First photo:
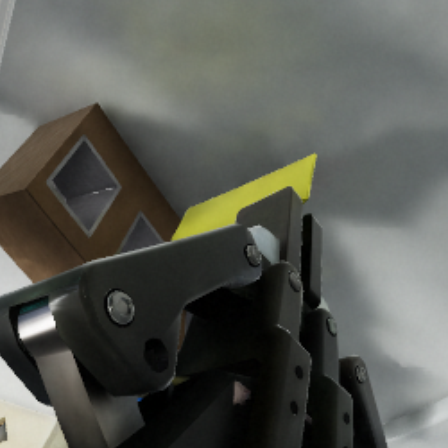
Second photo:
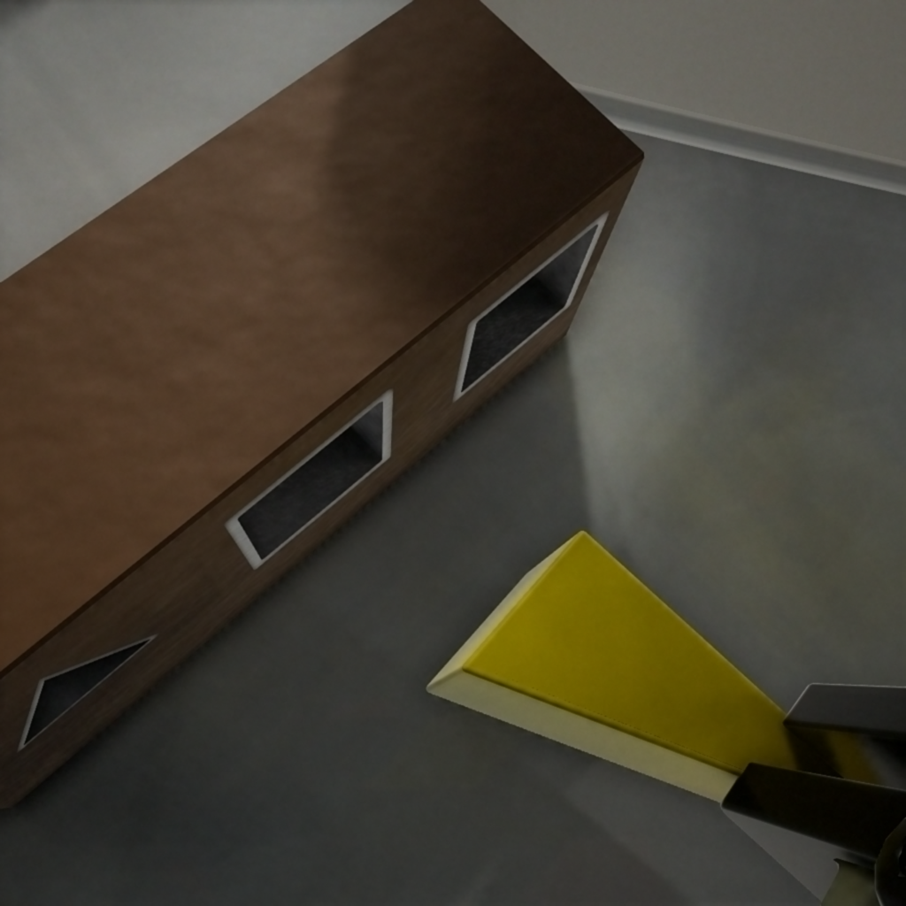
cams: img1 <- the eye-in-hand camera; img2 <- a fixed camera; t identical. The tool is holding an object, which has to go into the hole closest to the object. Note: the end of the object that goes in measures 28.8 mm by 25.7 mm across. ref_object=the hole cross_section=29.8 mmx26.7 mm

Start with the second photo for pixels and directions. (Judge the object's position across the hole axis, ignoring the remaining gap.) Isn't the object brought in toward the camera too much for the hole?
Yes

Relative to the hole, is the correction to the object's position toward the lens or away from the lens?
Away from the lens

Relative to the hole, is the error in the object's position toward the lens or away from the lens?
Toward the lens

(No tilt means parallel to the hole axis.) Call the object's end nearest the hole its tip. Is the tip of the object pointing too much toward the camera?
Yes

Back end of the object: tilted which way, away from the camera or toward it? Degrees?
Away from the camera, 5°

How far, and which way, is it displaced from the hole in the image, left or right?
7 mm right

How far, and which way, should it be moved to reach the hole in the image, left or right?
7 mm left

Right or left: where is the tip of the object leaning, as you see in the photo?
left

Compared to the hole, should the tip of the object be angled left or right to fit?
Right.
